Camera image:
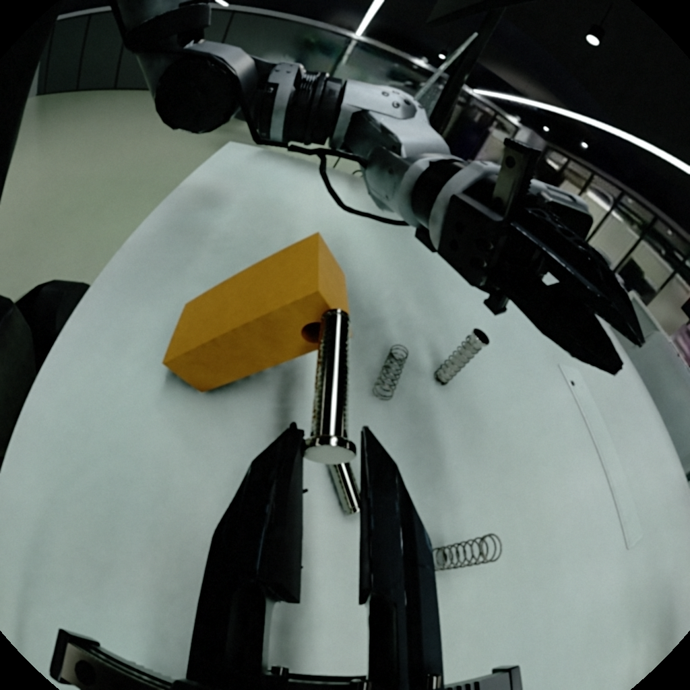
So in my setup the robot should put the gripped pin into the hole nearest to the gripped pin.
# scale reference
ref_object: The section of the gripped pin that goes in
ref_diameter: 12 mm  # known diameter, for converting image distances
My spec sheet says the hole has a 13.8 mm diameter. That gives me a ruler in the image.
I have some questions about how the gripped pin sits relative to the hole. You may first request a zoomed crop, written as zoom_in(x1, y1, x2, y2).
zoom_in(220, 190, 430, 400)
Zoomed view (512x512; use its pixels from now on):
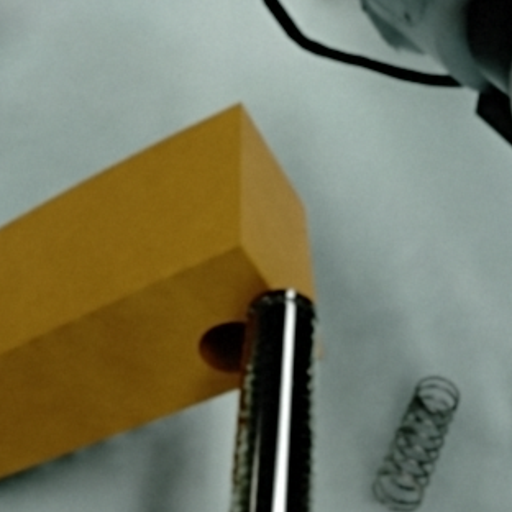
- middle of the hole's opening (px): [234, 348]
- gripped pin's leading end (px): [282, 312]
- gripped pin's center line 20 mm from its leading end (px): [277, 405]
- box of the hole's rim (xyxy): [198, 322, 271, 373]
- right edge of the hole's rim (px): [271, 347]
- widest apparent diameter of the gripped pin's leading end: 71 px
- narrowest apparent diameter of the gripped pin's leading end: 50 px
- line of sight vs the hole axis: 46°
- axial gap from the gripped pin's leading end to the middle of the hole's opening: 5.9 mm
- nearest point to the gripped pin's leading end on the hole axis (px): [234, 372]
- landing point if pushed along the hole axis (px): [281, 289]

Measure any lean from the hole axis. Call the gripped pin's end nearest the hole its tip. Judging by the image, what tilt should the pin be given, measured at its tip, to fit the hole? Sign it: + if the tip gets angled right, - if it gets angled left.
-5°

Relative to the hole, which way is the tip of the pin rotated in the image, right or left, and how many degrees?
Right, 5 degrees

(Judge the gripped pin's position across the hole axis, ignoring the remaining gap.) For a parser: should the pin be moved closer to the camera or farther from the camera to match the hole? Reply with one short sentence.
It should be moved farther from the camera.

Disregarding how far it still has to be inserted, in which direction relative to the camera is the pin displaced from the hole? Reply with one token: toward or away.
toward

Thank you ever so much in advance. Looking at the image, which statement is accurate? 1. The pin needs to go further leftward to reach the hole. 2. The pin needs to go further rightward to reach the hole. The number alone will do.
1

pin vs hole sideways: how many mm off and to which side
8.7 mm, right

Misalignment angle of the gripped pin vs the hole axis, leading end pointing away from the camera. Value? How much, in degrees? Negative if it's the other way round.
-1
